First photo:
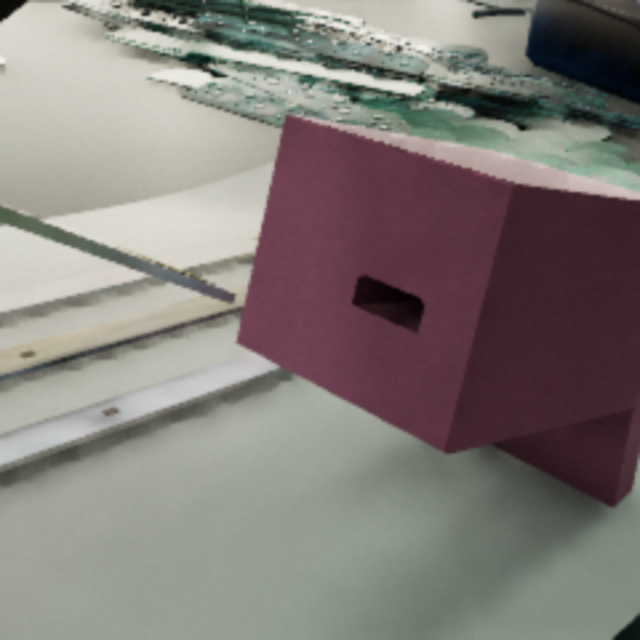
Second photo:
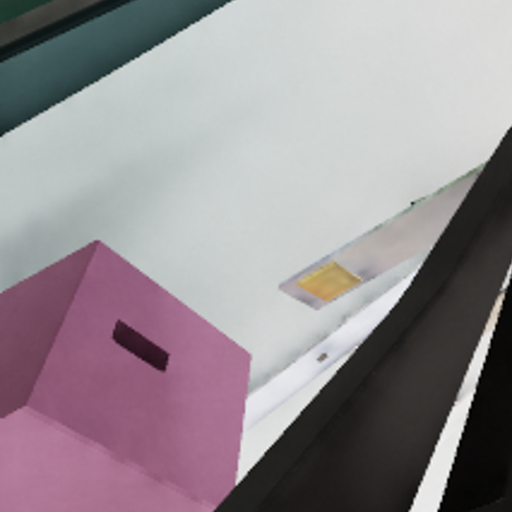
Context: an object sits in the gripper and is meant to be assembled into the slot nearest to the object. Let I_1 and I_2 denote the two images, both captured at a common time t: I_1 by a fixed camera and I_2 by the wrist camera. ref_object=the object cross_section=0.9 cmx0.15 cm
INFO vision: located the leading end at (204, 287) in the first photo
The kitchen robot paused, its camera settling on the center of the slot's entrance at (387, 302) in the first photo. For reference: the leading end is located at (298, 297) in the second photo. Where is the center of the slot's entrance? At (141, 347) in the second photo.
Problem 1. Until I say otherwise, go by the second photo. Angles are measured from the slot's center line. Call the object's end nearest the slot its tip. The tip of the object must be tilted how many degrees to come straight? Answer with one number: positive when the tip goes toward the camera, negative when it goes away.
+21°
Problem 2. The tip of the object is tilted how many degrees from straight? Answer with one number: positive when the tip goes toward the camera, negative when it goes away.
-21°
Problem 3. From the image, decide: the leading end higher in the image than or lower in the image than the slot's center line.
Lower
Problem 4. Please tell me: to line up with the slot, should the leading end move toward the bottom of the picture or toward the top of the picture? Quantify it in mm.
Up, 6 mm
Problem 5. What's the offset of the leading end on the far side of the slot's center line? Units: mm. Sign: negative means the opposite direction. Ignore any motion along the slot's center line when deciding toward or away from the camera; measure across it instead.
5
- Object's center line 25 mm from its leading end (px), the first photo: (60, 234)
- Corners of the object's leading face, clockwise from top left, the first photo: (177, 270), (236, 294), (232, 304), (173, 280)
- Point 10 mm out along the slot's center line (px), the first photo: (336, 304)
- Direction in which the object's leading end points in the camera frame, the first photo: [0.33, 0.23, 0.92]
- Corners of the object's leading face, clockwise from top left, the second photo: (279, 283), (318, 304), (316, 310), (277, 289)
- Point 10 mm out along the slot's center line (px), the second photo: (194, 316)
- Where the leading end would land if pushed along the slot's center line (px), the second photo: (175, 368)
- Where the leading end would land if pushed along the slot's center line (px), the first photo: (344, 285)
